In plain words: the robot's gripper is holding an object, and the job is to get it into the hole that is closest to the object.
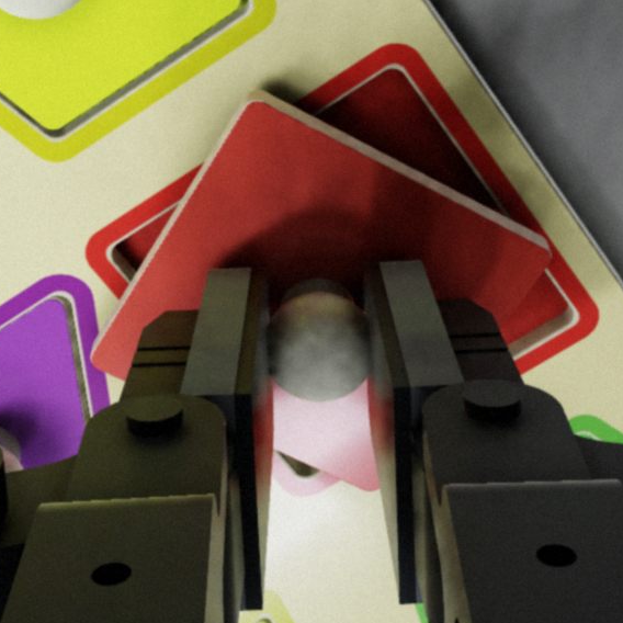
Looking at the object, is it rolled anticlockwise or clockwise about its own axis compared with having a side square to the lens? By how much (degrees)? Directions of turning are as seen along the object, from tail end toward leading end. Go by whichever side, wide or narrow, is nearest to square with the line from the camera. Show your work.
Across its leading end, its midline runs from (166, 222) to (459, 364)
Square to the camera, that would run from (147, 304) to (486, 287)
So it's rolled about 33° clockwise
Final answer: clockwise, 33°
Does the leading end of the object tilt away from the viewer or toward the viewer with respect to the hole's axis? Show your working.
If it were straight, the object would be seen about 31° from end-on
It's seen about 33° from end-on
Its tail end leans 33 - 31 = 2° away from the viewer, so its leading end points toward the viewer
Final answer: toward
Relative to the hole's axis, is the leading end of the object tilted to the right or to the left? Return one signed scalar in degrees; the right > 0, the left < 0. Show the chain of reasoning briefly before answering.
Leading end at (316, 295)
10 mm back along its center line: (319, 342)
If it were straight, that would be at (320, 340)
The difference has a component of 1.9 px to the left
At about 8.51 px/mm, that's 1.9 / 8.51 = 0.2 mm
Its tail end leans asin(0.2 / 10) = 1° that way, so its leading end points to the right
Final answer: +1
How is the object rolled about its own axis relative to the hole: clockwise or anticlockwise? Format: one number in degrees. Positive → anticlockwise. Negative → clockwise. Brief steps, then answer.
Across its leading end, its midline runs from (166, 222) to (459, 364)
Matched to the hole, that would run from (217, 172) to (408, 408)
So it's rolled about 25° anticlockwise
Final answer: +25
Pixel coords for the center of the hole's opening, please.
(346, 286)
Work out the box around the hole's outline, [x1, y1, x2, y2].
[104, 61, 580, 482]
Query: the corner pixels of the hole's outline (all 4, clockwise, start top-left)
(104, 251), (396, 61), (580, 319), (303, 482)
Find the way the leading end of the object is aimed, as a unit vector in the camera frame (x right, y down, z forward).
[-0.02, -0.39, 0.92]
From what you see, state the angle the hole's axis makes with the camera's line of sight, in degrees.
31°
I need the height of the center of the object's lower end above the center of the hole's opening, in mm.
2.2 mm
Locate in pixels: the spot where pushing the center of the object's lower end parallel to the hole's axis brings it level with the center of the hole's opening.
(316, 286)
